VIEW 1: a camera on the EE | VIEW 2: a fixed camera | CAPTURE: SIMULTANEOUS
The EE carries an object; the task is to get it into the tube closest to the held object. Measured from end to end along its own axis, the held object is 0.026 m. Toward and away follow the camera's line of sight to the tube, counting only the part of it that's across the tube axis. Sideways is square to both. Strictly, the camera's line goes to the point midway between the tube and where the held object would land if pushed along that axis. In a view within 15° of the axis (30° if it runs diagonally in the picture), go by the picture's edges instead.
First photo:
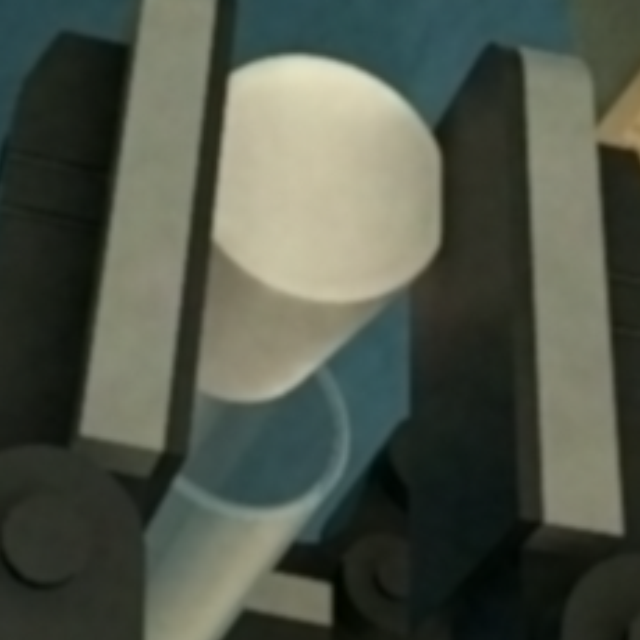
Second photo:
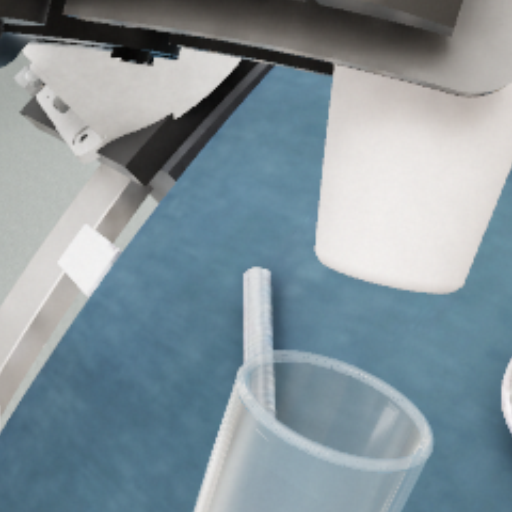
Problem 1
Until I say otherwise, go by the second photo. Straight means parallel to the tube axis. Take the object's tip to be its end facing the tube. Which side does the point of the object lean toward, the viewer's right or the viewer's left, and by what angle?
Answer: The viewer's right, 10°

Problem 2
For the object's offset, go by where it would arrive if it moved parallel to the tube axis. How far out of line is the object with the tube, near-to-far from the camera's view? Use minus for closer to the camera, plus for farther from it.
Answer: +5 mm

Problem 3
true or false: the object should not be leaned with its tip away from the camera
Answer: false
